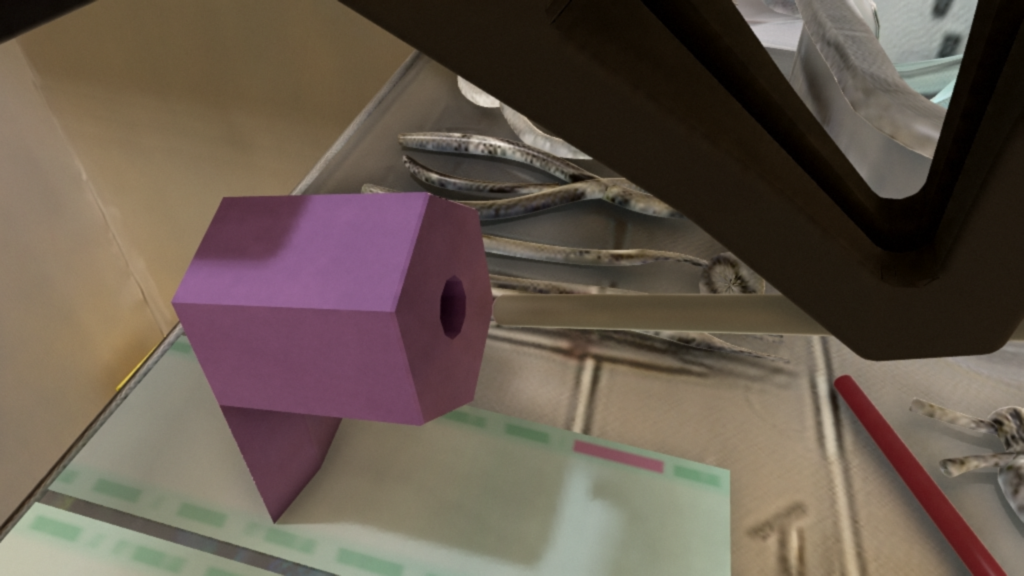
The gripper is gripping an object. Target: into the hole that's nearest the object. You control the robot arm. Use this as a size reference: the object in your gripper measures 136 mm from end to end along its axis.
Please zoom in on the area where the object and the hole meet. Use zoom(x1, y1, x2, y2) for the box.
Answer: zoom(440, 160, 760, 480)
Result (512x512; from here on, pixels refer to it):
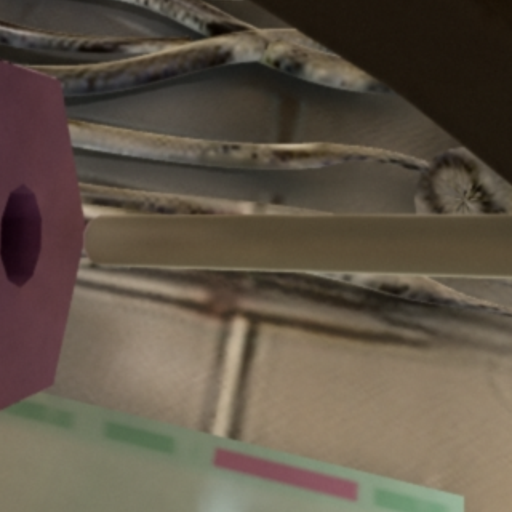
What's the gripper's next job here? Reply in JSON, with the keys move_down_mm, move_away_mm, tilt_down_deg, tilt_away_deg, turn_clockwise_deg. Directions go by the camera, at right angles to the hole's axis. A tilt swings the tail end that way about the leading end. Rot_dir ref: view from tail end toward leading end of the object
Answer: {"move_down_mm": -0.2, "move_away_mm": -2.6, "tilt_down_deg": 1, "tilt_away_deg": 11, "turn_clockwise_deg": 0}
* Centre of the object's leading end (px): [93, 240]
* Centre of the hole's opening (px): [21, 235]
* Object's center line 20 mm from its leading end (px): [272, 243]
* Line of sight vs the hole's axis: 66.7°
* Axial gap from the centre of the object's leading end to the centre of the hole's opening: 7.2 mm
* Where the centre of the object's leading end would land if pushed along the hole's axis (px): [31, 237]
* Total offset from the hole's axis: 2.6 mm
